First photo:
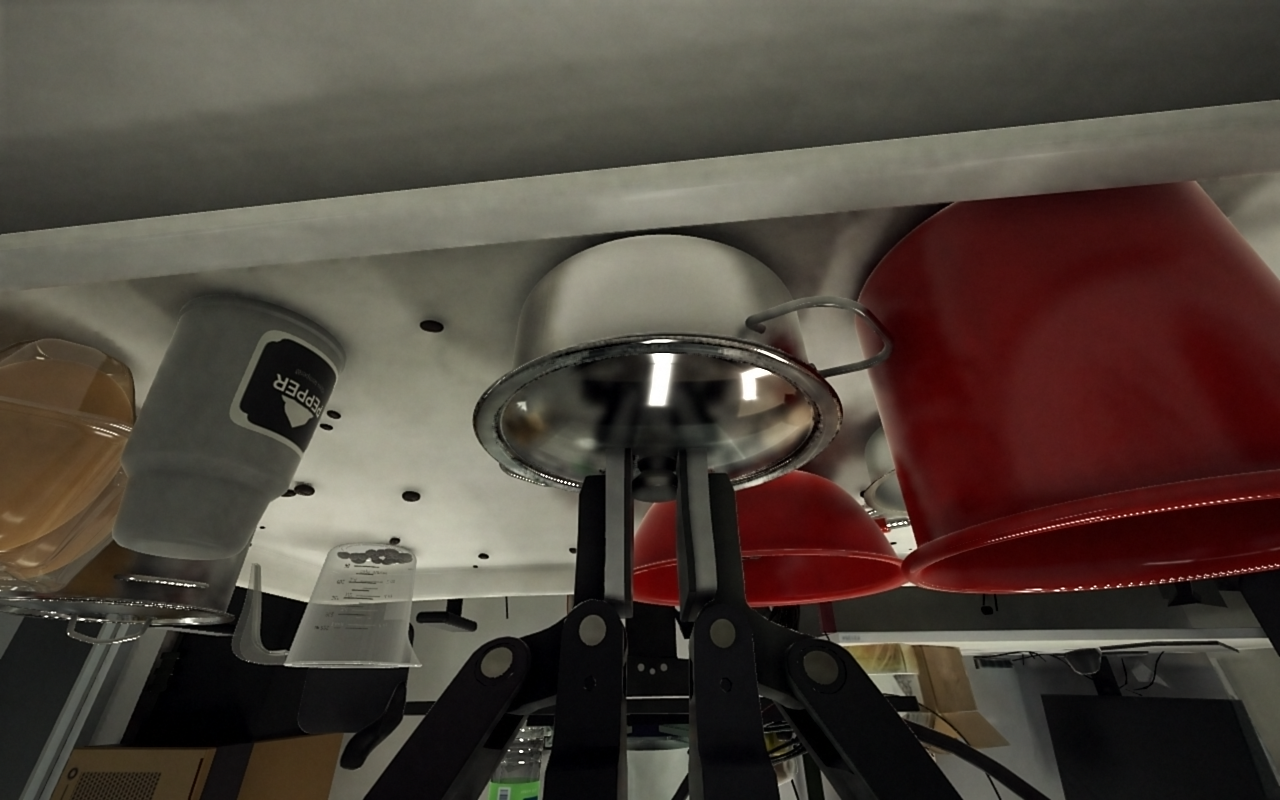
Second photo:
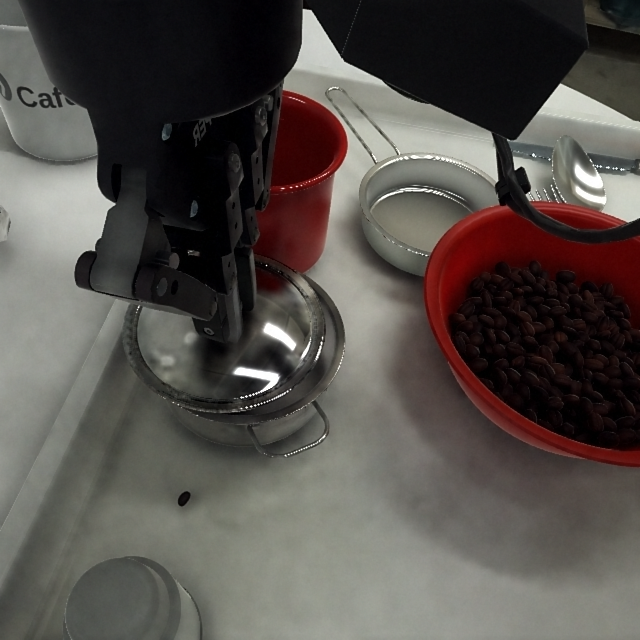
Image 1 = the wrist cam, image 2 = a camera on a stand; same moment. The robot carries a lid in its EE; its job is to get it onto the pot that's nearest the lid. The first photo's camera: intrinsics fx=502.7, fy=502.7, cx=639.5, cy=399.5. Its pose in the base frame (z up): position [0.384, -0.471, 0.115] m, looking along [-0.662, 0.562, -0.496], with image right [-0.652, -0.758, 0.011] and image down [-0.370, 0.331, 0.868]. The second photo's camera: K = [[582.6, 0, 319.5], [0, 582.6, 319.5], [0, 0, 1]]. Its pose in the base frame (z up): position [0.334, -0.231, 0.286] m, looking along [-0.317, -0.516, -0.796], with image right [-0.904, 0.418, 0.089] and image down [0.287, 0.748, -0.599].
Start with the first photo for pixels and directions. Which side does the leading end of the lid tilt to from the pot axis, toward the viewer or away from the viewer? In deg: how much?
1 degree toward
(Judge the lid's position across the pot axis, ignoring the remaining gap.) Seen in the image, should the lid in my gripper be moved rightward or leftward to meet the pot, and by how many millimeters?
Rightward, 1 mm
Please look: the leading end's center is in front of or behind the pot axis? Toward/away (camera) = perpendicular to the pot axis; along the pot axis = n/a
in front
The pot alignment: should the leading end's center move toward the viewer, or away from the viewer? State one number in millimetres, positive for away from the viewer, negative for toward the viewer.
9
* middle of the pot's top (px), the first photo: (660, 436)
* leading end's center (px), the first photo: (655, 435)
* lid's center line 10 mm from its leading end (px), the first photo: (656, 469)
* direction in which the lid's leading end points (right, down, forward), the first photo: [-0.01, -0.87, 0.49]
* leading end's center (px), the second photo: (225, 325)
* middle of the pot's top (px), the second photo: (245, 333)
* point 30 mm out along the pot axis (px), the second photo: (244, 294)
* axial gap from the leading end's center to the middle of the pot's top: 4 mm
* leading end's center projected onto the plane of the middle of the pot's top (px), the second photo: (226, 330)
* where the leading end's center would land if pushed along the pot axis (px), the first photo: (655, 421)
